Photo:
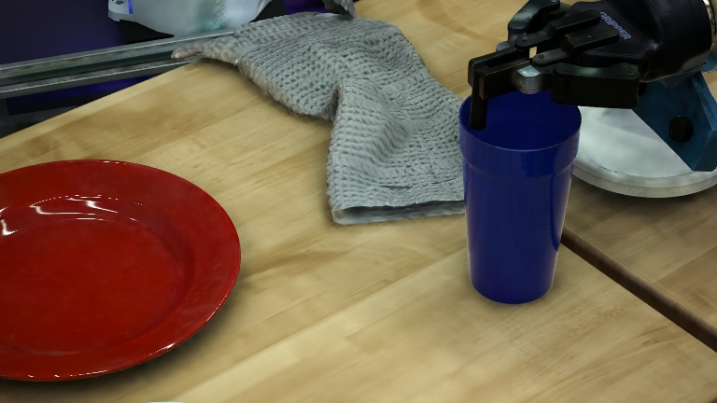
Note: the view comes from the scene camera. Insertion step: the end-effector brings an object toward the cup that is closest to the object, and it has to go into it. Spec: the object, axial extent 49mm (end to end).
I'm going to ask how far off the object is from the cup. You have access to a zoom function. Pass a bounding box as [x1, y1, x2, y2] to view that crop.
[357, 0, 717, 360]
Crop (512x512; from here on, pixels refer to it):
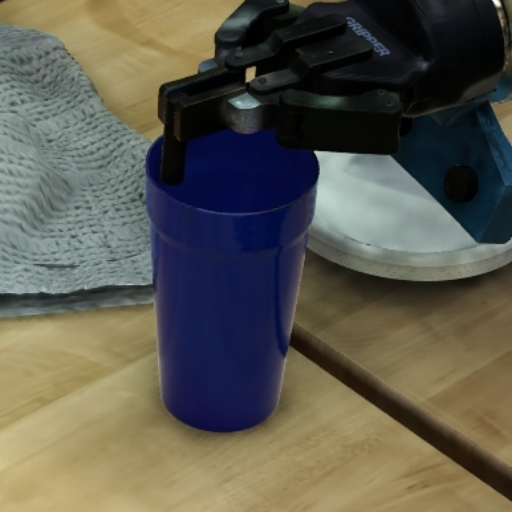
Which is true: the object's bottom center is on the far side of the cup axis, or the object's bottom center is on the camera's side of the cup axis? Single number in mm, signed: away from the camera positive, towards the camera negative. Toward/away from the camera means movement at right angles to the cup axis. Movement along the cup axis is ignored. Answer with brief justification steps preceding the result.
Bottom at [172, 178], cup at [232, 164]
Gap along the axis ≈ 0.7 mm
Pushed straight in, it lands at [172, 179]
Its miss has a component of 18.1 px towards the camera
Scale that way ≈ 1.14 px/mm
Offset = 18.1 / 1.14 = 15.9 mm
Final answer: -15.9
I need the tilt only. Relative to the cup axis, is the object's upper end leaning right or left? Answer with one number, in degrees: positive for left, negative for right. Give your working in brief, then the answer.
Bottom at [172, 178]
30 mm back along its center line: [175, 128]
If it were straight, that would be at [174, 128]
The difference has a component of 1.9 px right
At about 2.04 px/mm, that's 1.9 / 2.04 = 0.9 mm
Its upper end leans asin(0.9 / 30) = 2° that way, so its bottom points left
Final answer: -2
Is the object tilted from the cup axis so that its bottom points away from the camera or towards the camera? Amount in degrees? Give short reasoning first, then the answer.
If it were straight, the object would be seen about 55° from end-on
It's seen about 55° from end-on
Its upper end leans 55 - 55 = 0°
Final answer: 0 degrees
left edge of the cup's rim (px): [147, 160]
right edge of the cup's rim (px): [317, 167]
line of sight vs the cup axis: 56 degrees
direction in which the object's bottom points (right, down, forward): [-0.02, 0.79, 0.61]
